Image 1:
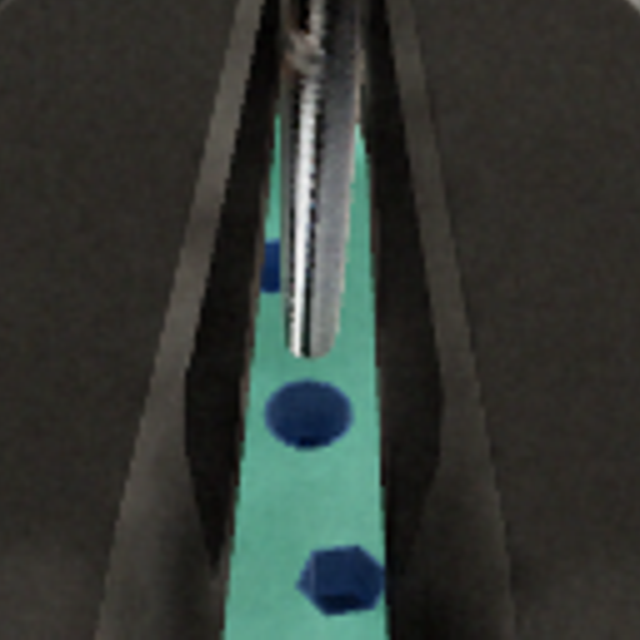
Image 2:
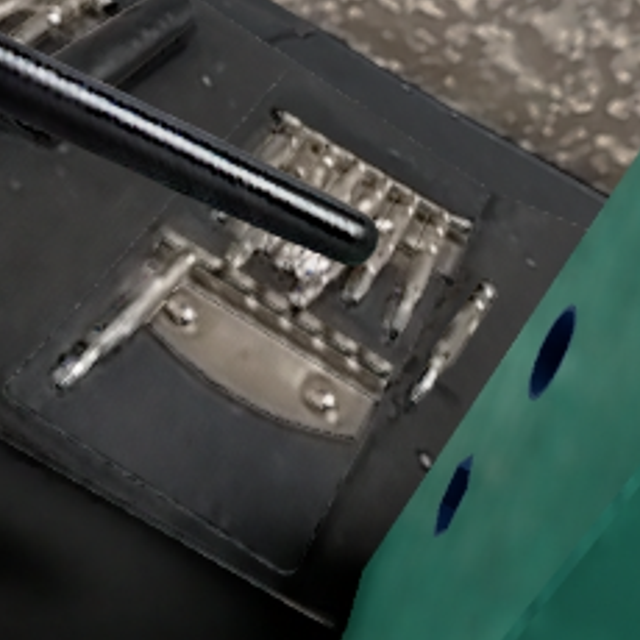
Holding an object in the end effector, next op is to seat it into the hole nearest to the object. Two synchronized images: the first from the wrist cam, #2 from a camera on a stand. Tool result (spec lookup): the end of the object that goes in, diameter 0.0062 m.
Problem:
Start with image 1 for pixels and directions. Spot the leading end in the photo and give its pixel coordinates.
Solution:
(309, 348)
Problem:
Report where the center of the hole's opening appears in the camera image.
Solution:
(308, 414)
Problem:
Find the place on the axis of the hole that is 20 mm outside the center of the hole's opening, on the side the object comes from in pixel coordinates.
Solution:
(310, 332)
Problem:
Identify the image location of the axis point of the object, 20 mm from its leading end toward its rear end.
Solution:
(313, 246)
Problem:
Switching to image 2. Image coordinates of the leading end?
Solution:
(376, 249)
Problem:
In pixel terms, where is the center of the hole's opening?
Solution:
(552, 351)
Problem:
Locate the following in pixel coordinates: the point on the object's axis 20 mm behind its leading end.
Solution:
(187, 160)
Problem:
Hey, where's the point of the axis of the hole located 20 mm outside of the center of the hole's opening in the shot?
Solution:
(371, 265)
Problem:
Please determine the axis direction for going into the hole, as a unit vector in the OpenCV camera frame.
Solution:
[0.89, 0.44, 0.09]
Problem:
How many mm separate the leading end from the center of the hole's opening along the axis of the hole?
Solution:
20 mm
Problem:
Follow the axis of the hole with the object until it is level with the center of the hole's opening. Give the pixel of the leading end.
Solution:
(563, 338)
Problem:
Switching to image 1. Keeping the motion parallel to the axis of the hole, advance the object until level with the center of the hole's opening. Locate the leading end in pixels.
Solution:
(306, 431)
